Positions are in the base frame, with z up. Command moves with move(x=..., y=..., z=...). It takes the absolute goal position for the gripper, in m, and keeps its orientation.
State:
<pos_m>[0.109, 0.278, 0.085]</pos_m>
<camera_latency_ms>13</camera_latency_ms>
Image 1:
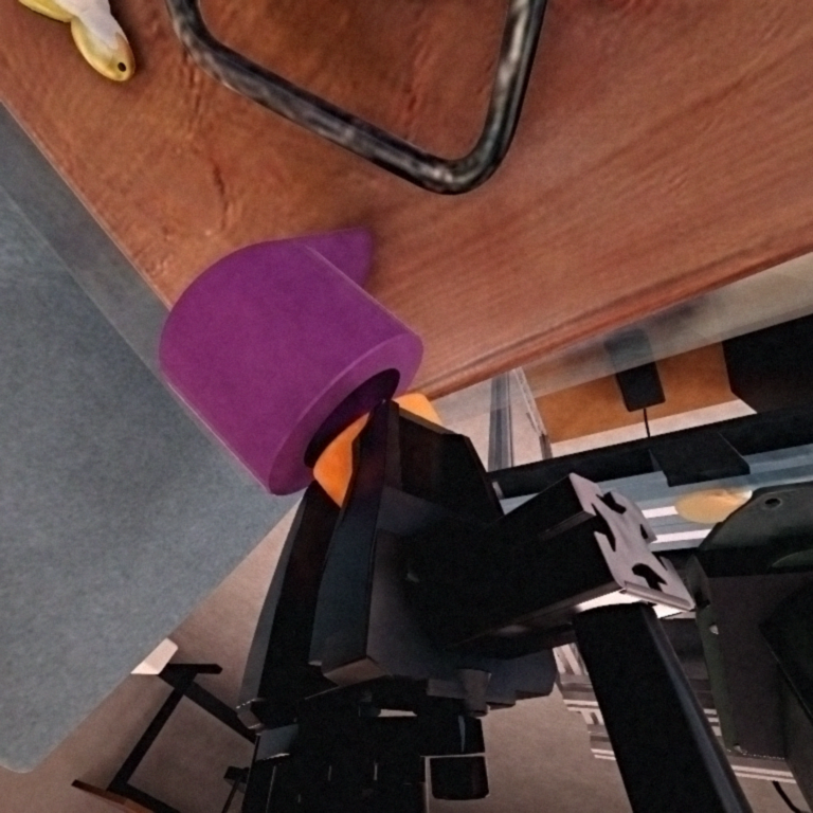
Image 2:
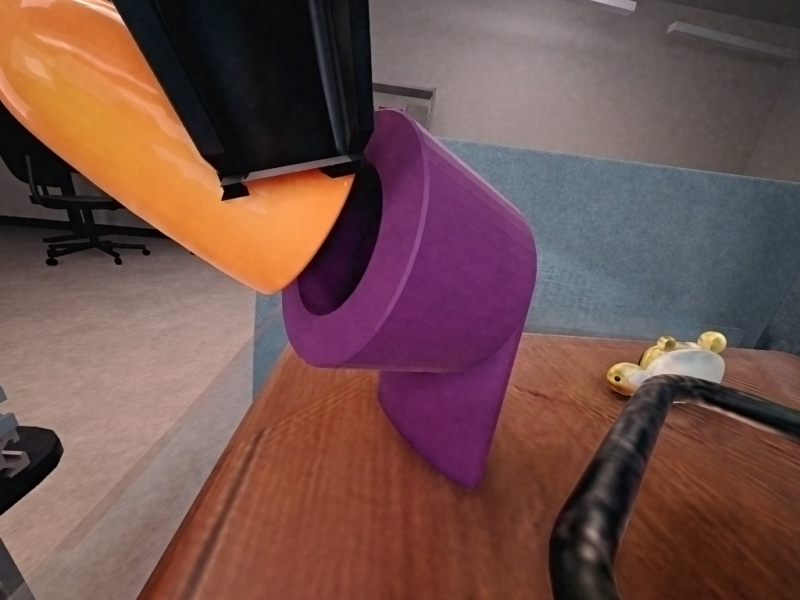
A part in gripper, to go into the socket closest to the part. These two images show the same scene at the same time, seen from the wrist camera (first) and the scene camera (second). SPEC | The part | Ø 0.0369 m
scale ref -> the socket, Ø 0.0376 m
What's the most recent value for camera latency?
13 ms
